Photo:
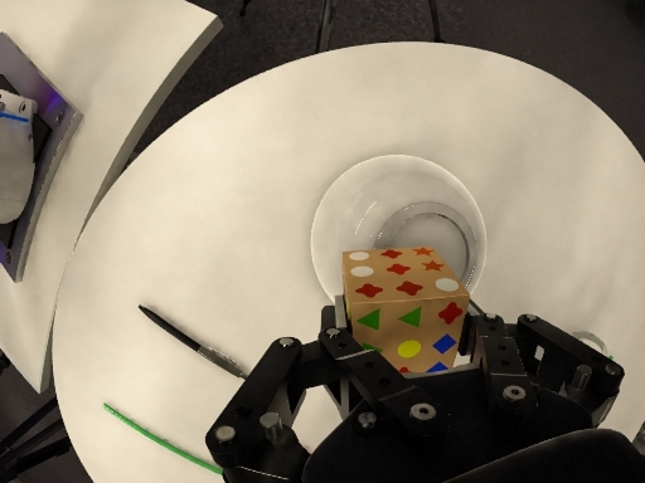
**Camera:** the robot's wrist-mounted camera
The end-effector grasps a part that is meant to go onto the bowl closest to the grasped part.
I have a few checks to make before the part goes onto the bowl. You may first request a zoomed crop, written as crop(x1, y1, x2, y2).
crop(220, 140, 490, 410)
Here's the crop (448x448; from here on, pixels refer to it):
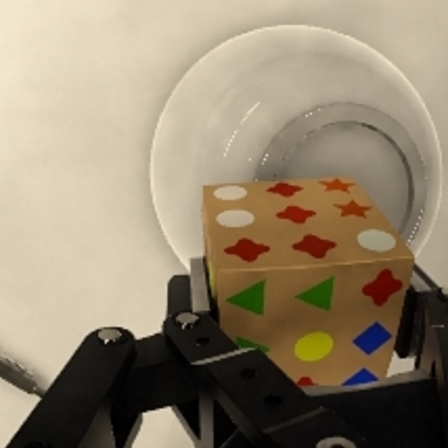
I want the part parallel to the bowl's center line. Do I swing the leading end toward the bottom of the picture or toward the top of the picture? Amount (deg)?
Down, 15°
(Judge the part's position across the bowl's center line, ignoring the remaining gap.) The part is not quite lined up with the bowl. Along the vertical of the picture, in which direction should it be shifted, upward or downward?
Upward
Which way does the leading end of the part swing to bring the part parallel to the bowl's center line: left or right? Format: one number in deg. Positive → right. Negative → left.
-1
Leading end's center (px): [276, 246]
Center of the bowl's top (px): [343, 197]
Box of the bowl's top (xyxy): [271, 123, 408, 269]
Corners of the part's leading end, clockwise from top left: [201, 183], [352, 174], [338, 298], [205, 309]
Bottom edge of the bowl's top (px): [338, 269]
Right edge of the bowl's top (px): [409, 196]
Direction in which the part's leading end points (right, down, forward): [0.00, -0.38, 0.93]
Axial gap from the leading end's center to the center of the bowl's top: 10.4 mm
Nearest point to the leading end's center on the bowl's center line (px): [352, 203]
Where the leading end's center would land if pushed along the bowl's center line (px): [270, 238]
